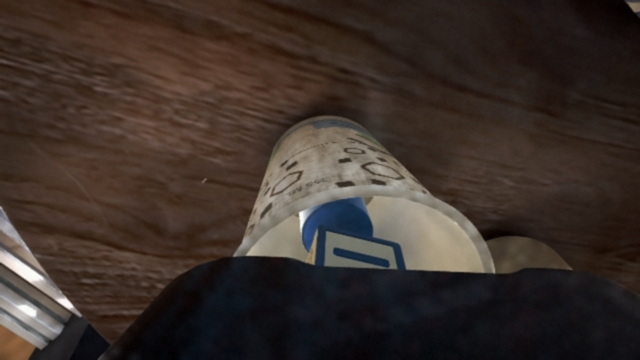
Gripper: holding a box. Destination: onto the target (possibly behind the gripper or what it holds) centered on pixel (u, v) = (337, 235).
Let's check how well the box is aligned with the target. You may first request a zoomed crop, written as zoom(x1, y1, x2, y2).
zoom(230, 150, 440, 360)
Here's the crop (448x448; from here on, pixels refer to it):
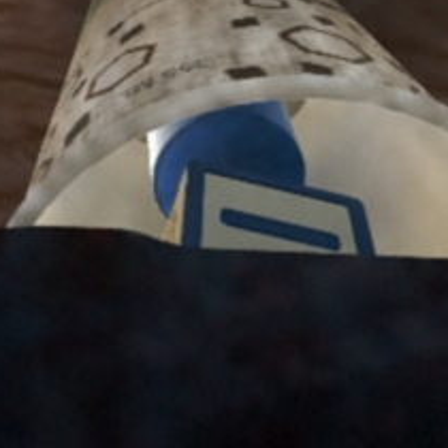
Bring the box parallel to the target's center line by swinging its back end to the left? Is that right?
No
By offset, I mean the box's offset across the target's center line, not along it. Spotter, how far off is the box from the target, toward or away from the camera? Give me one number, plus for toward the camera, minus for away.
+1.8 mm
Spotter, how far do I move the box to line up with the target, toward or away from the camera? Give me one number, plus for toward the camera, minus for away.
-1.8 mm
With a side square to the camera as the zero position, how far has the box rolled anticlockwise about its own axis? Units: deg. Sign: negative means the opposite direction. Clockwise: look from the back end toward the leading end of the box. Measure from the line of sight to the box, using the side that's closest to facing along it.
-20
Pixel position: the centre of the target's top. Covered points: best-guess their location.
(229, 183)
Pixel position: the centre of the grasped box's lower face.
(247, 253)
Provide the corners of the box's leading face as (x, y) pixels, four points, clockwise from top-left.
(188, 154), (362, 199), (300, 342), (139, 303)
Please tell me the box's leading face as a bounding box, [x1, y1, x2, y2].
[139, 154, 362, 342]
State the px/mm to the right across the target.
5.3
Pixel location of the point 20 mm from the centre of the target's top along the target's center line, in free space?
(242, 245)
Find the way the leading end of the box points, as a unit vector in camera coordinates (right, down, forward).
[0.02, -0.44, 0.90]
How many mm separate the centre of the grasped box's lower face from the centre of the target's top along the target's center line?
24.9 mm
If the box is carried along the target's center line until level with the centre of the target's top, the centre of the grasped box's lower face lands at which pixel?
(230, 174)
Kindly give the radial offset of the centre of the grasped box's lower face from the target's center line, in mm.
1.9 mm
